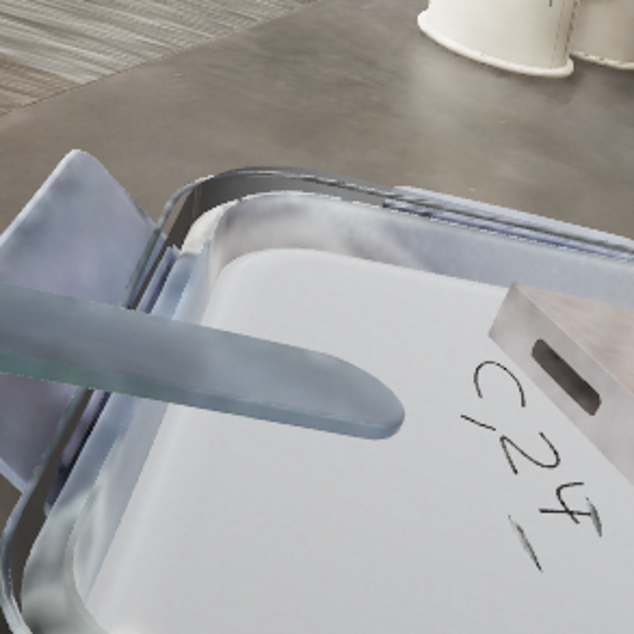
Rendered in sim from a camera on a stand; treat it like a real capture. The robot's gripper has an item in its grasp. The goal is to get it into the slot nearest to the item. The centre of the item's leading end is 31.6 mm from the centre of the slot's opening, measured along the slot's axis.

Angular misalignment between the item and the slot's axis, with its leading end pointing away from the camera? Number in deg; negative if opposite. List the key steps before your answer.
If it were straight, the item would be seen about 57° from end-on
It's seen about 57° from end-on
Its back end leans 57 - 57 = 0°
Answer: 0
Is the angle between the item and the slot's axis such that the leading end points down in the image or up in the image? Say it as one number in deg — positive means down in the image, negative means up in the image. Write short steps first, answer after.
Leading end at [395, 404]
30 mm back along its center line: [167, 364]
If it were straight, that would be at [166, 384]
The difference has a component of 19.8 px up in the image
At about 8.86 px/mm, that's 19.8 / 8.86 = 2.2 mm
Its back end leans asin(2.2 / 30) = 4° that way, so its leading end points down in the image
Answer: 4
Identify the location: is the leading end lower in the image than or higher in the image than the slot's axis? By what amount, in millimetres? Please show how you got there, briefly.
Leading end at [395, 404], slot at [564, 376]
Gap along the axis ≈ 31.6 mm
Pushed straight in, it lands at [561, 419]
Its miss has a component of 43.1 px down in the image
Scale that way ≈ 6.06 px/mm
Offset = 43.1 / 6.06 = 7.1 mm
Answer: Lower, 7.1 mm
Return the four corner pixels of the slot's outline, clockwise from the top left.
[538, 335], [603, 398], [592, 419], [529, 355]
